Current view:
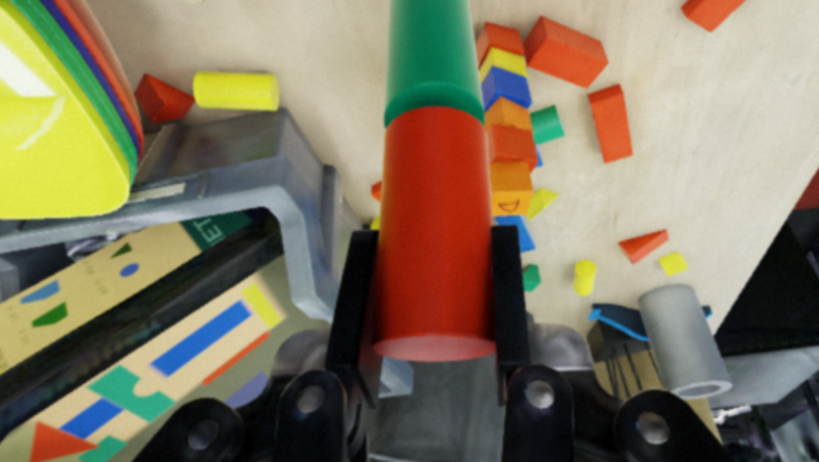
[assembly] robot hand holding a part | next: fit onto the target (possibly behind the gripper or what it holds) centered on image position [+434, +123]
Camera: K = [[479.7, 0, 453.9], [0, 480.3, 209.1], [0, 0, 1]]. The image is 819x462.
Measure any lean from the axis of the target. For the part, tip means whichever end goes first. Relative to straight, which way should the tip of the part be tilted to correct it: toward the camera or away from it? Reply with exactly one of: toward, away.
away

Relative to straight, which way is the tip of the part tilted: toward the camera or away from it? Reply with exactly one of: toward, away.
toward

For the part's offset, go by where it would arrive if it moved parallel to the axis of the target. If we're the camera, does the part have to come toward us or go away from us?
toward us

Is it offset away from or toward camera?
Away

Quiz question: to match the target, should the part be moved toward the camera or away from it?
Toward it

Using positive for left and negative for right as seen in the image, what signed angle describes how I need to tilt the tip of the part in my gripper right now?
3°
